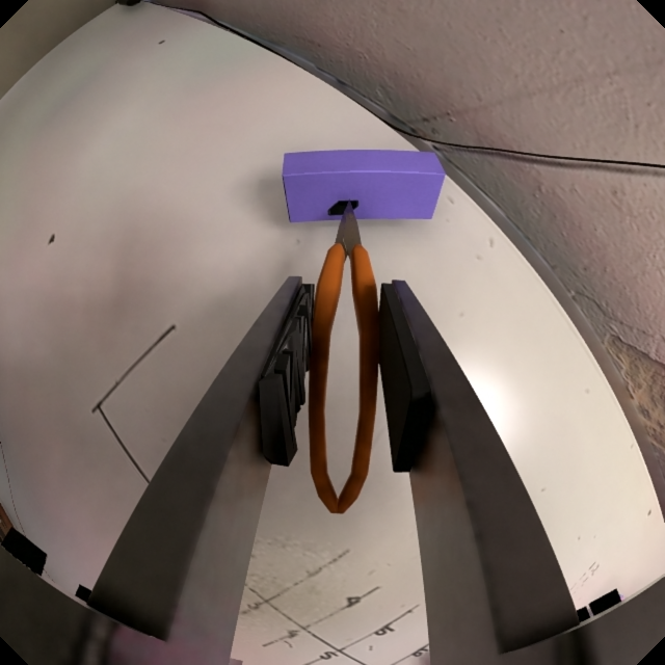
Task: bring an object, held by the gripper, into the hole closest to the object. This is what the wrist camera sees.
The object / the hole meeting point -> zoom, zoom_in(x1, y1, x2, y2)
zoom_in(300, 130, 410, 240)
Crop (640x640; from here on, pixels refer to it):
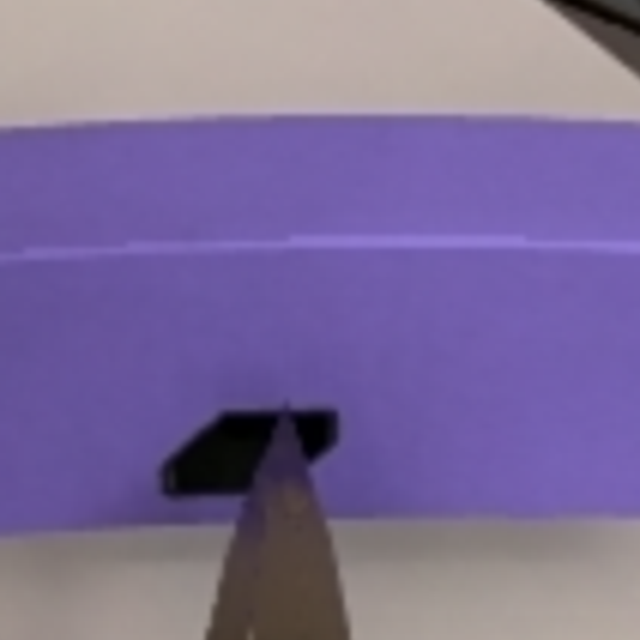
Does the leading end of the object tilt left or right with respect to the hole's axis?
Right
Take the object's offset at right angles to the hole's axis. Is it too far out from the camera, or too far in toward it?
Too far in toward the camera, 5.6 mm.
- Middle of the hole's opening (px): (249, 453)
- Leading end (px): (283, 404)
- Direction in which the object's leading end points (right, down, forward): [0.05, -0.90, 0.43]
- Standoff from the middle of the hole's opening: 0.0017 m
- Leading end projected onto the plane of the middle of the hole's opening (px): (280, 389)
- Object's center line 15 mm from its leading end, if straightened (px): (304, 558)
